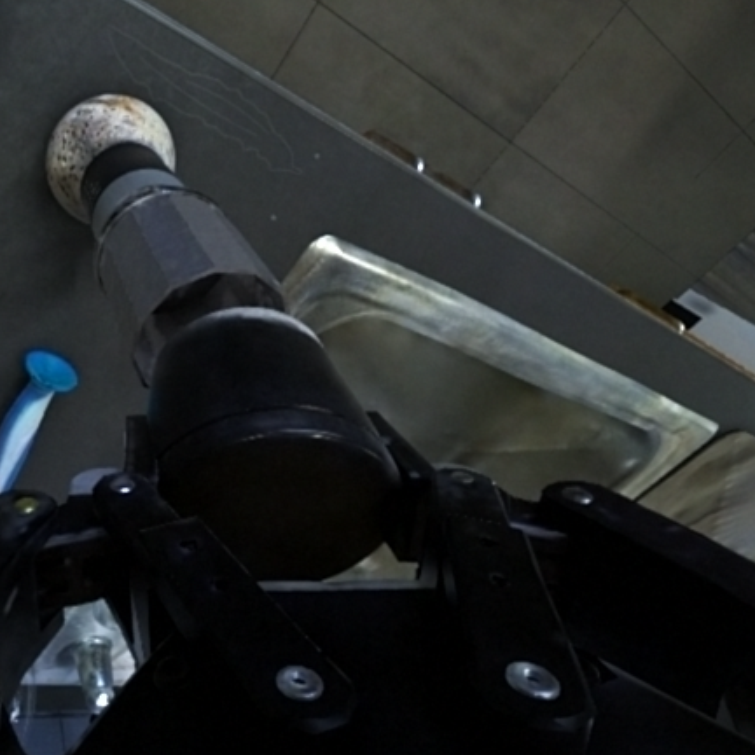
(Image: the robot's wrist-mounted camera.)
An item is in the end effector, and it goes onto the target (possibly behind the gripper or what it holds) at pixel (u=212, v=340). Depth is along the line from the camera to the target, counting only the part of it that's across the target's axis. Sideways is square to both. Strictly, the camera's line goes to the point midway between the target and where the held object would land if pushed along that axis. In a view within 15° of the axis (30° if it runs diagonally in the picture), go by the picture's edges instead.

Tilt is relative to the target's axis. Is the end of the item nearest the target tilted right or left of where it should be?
right
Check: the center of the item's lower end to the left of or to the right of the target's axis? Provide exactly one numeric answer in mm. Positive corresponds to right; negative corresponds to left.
1.0
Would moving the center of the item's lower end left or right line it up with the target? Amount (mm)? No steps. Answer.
Left, 1.0 mm
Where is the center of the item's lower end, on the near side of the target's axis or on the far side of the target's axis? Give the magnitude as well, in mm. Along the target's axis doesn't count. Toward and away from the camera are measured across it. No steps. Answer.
Far side, 9.4 mm
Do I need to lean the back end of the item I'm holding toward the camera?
No.
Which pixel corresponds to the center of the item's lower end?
(237, 377)
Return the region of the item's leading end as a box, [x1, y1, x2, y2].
[150, 305, 325, 437]
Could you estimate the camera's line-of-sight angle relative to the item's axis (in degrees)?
42°
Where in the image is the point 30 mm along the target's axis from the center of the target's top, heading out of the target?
(251, 410)
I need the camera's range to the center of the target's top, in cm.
18.1 cm
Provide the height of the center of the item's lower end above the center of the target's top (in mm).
8.6 mm
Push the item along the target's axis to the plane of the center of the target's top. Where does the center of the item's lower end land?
(226, 358)
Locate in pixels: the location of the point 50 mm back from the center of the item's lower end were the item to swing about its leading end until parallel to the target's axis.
(315, 516)
